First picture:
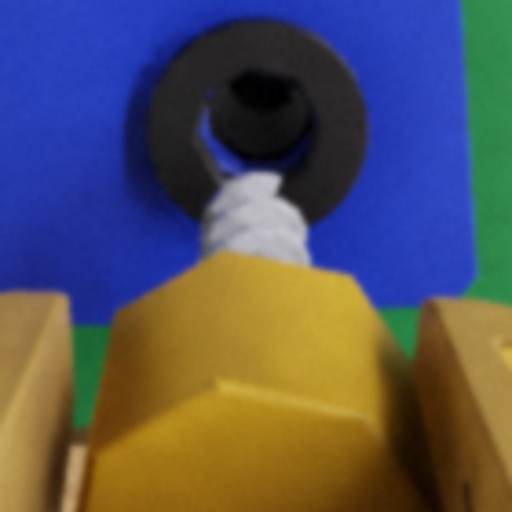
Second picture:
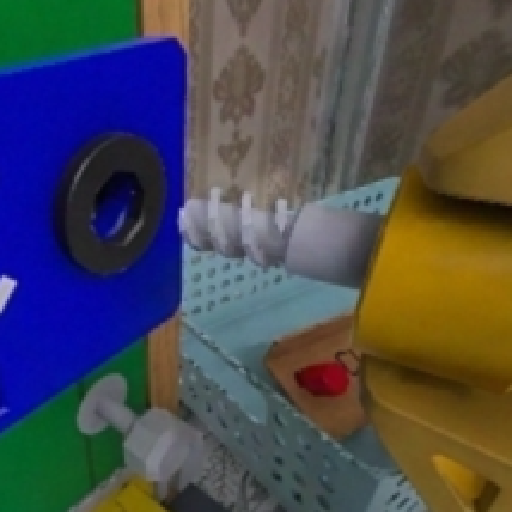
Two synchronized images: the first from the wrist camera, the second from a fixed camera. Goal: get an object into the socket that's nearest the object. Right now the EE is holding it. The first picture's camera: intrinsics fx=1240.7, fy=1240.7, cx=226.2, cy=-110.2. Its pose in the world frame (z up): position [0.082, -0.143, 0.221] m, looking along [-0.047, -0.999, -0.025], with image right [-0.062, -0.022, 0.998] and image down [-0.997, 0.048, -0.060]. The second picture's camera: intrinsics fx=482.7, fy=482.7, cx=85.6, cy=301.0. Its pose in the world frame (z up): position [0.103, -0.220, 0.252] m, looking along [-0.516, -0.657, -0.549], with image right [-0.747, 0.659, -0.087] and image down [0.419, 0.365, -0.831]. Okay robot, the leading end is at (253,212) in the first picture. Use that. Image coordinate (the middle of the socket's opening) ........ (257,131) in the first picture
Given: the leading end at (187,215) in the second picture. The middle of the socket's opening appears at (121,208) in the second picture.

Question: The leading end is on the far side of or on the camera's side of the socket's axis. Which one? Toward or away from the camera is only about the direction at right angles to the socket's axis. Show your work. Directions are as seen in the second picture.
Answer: The second picture: leading end at (187,215), socket at (121,208)
The first picture: leading end at (253,212), socket at (257,131)
Let g be the gap along the axis, d the offset away from the second picture's camera, and s the offset downward in the second picture
s ≈ -2.3 mm
In the second picture it looks 10.6 mm out along the axis: 0.75 g + 0.67 d + 0.01 s = 10.6
In the first picture it looks 8.0 mm out along the axis: 0.24 g + 0.86 d - 0.45 s = 8.0
Solving: g = 9.2 mm, d = 5.5 mm
Answer: Far side

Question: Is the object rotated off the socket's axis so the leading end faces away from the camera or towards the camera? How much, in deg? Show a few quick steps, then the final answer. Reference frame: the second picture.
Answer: If it were straight, the object would be seen about 56° from end-on
It's seen about 66° from end-on
Its rear end leans 66 - 56 = 10° away from the camera, so its leading end points towards the camera
Answer: Towards, 10 degrees

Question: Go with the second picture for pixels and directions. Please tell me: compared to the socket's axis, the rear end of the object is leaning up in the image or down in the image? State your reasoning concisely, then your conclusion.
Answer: Leading end at (187,215)
30 mm back along its center line: (396,258)
If it were straight, that would be at (382,276)
The difference has a component of 22.5 px up in the image
At about 8.23 px/mm, that's 22.5 / 8.23 = 2.7 mm
Its rear end leans asin(2.7 / 30) = 5° that way, so its leading end points down in the image
Answer: Up
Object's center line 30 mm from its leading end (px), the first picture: (253,406)
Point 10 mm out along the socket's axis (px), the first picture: (257,155)
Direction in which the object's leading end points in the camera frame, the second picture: [-0.80, -0.28, 0.53]
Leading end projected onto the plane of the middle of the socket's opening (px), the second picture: (145,202)
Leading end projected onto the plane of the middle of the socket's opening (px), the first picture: (253,185)
